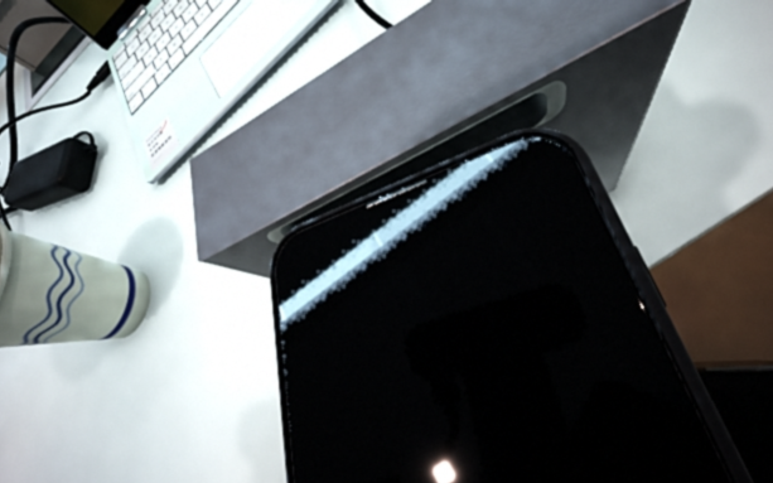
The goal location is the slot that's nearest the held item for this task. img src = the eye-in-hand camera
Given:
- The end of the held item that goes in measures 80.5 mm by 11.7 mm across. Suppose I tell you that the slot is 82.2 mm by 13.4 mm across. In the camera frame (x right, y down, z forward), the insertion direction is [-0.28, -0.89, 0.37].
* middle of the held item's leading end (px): (399, 188)
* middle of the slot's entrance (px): (403, 178)
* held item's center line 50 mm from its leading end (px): (452, 397)
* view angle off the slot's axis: 58°
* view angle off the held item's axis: 59°
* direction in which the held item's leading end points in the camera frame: [-0.21, -0.91, 0.37]
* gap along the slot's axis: 0.0078 m
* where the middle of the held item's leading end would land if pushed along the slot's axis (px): (391, 163)

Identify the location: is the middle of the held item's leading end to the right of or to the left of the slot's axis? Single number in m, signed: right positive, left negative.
-0.0017

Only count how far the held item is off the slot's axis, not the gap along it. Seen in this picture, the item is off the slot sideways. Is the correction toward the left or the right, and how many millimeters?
Toward the right, 1.7 mm

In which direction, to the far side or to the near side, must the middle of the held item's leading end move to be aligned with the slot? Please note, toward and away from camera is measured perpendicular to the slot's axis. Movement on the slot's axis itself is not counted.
far side

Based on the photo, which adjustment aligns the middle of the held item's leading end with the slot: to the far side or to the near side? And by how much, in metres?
far side, 0.0088 m

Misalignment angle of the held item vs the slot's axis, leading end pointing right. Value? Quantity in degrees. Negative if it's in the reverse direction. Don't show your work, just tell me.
4

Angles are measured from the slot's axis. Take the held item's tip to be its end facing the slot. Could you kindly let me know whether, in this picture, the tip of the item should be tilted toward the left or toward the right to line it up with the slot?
The tip should be tilted toward the left.
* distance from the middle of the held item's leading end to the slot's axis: 0.0090 m
